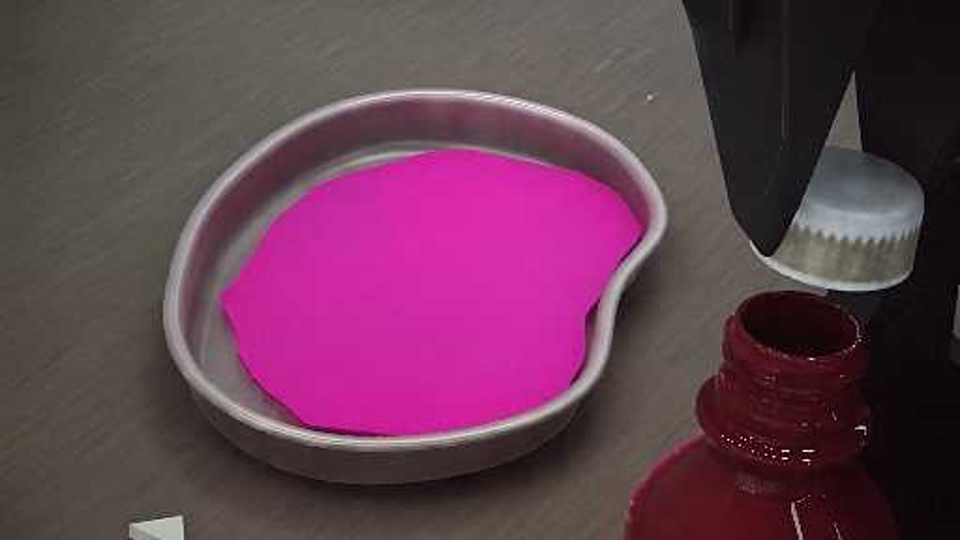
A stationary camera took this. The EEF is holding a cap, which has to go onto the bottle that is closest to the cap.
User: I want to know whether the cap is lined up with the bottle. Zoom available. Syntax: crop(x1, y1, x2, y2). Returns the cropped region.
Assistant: crop(690, 150, 960, 420)
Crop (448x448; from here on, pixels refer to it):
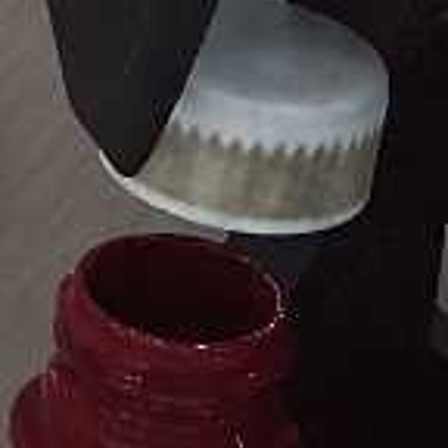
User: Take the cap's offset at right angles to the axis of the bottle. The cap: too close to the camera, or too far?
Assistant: Too far
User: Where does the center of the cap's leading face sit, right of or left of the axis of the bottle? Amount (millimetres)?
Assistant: Right, 3.4 mm
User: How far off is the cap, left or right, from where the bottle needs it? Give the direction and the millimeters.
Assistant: 3.4 mm right
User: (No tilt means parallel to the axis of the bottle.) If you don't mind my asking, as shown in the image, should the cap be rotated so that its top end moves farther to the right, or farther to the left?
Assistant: Its top end should move 2° farther to the left.
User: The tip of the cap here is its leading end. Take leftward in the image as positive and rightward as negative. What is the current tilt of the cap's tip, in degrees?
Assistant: 2°
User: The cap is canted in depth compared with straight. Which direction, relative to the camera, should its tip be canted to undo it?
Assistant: Away from the camera
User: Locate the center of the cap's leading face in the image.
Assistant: (232, 169)
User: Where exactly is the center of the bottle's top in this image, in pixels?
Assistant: (181, 288)
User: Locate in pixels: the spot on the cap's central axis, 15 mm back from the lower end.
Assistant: (258, 48)
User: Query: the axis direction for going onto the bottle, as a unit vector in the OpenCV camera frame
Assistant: [-0.08, 0.85, 0.52]
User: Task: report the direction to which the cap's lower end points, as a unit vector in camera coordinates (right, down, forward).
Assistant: [-0.12, 0.88, 0.47]
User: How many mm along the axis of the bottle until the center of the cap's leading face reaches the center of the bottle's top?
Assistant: 12.0 mm
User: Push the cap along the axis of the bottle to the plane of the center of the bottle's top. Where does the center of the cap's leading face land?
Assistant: (217, 260)
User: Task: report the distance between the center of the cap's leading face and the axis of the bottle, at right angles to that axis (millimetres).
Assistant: 8.0 mm
